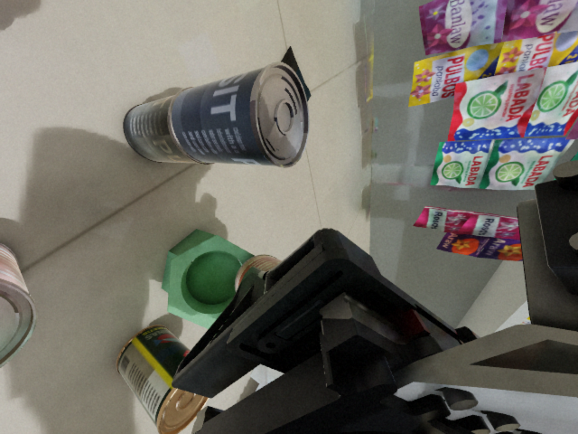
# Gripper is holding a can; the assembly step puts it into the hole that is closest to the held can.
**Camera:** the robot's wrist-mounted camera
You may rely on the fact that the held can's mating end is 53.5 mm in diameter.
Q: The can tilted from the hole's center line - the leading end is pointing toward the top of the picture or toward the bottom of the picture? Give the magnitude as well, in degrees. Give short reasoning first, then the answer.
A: Leading end at [262, 281]
10 mm back along its center line: [265, 284]
If it were straight, that would be at [264, 283]
The difference has a component of 0.7 px toward the bottom of the picture
At about 1.09 px/mm, that's 0.7 / 1.09 = 0.6 mm
Its tail end leans asin(0.6 / 10) = 3° that way, so its leading end points toward the top of the picture
Final answer: Up, 3°
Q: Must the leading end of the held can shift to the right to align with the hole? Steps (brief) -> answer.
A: Leading end at [262, 281], hole at [215, 281]
Gap along the axis ≈ 4.7 mm
Pushed straight in, it lands at [261, 280]
Its miss has a component of 45.9 px to the right
Scale that way ≈ 1.04 px/mm
Offset = 45.9 / 1.04 = 44.1 mm
Final answer: No
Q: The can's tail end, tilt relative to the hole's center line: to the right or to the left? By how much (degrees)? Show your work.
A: Leading end at [262, 281]
10 mm back along its center line: [265, 284]
If it were straight, that would be at [264, 283]
The difference has a component of 0.9 px to the right
At about 1.04 px/mm, that's 0.9 / 1.04 = 0.9 mm
Its tail end leans asin(0.9 / 10) = 5° that way, so its leading end points to the left
Final answer: Right, 5°
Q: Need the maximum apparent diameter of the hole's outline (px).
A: 68 px
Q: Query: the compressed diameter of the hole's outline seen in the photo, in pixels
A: 61 px
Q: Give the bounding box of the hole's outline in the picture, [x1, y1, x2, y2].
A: [180, 250, 246, 314]
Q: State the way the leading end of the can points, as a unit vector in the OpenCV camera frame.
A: [-0.41, 0.05, 0.91]
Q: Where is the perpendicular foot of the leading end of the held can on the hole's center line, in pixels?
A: [215, 282]
